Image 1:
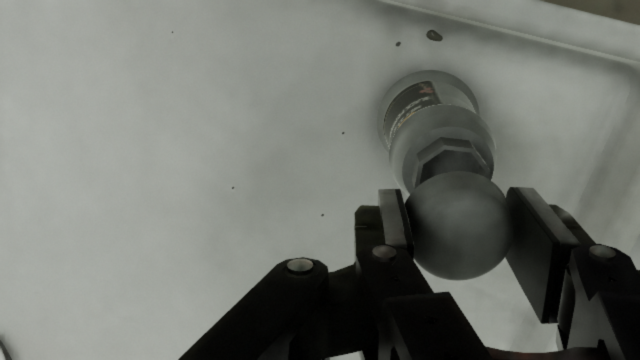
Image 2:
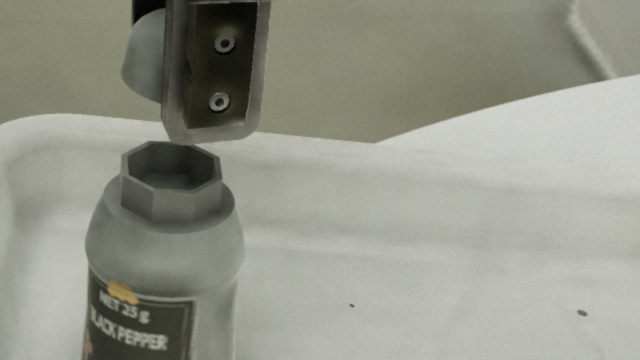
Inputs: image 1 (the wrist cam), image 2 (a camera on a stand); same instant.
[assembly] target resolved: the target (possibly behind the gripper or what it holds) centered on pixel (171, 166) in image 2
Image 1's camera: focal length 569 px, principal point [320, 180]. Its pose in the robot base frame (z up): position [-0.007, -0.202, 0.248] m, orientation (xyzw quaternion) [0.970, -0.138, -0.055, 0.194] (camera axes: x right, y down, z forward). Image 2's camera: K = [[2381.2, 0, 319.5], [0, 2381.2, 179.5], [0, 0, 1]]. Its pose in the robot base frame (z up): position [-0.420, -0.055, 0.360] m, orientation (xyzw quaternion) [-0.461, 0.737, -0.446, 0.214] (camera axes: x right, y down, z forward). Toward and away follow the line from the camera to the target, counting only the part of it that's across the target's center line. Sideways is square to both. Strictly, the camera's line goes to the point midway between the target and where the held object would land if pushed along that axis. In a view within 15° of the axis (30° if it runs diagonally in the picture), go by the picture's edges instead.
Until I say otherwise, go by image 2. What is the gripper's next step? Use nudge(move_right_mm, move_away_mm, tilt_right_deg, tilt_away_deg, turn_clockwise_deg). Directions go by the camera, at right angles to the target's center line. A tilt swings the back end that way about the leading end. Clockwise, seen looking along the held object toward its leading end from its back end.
nudge(-2.4, 2.7, -2, -1, 0)
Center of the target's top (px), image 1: [451, 179]
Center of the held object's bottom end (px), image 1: [454, 220]
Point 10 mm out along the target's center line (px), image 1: [456, 192]
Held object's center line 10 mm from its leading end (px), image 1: [461, 238]
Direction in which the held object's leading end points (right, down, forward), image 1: [0.03, -0.42, 0.91]
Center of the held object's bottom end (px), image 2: [188, 76]
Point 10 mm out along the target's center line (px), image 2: [174, 129]
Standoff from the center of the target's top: 25.7 mm
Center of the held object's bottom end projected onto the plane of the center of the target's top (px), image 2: [181, 173]
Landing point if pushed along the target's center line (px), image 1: [441, 184]
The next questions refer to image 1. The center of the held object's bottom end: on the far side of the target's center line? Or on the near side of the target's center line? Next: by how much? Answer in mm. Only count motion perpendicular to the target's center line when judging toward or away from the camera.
Far side, 0.4 mm
